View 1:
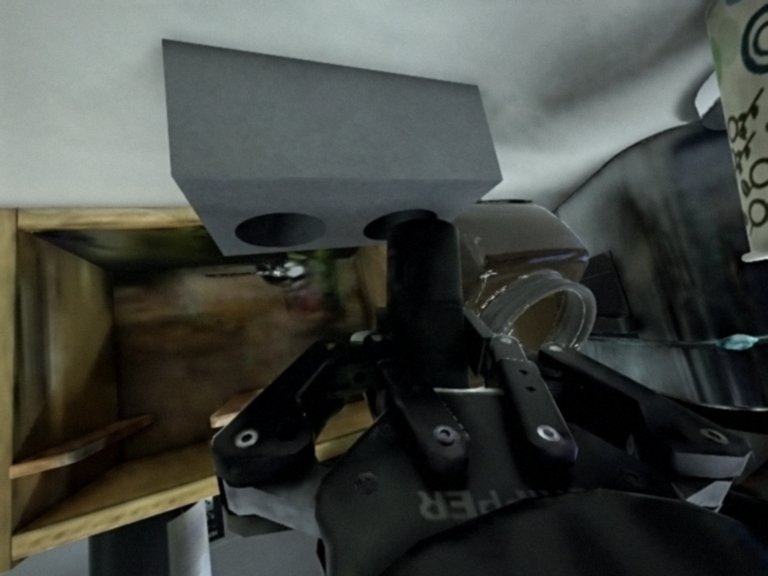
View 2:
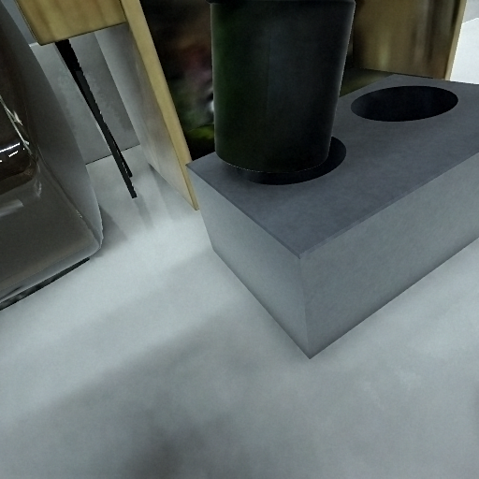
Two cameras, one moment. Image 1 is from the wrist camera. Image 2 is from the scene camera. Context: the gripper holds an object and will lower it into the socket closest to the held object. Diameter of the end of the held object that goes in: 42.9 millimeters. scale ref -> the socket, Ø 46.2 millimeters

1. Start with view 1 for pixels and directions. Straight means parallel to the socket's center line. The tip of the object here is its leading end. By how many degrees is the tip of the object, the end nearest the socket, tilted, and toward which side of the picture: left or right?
10° to the right
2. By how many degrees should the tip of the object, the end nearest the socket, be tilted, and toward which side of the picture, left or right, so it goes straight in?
10° to the left
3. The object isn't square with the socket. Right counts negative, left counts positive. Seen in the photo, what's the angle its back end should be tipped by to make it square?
-10°
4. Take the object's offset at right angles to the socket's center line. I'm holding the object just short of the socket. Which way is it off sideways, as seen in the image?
Right.
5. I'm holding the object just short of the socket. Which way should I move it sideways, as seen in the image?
Left.
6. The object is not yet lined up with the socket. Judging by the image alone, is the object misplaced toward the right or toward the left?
Toward the right
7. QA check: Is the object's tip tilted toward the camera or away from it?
The tip is tilted 8° away from the camera.
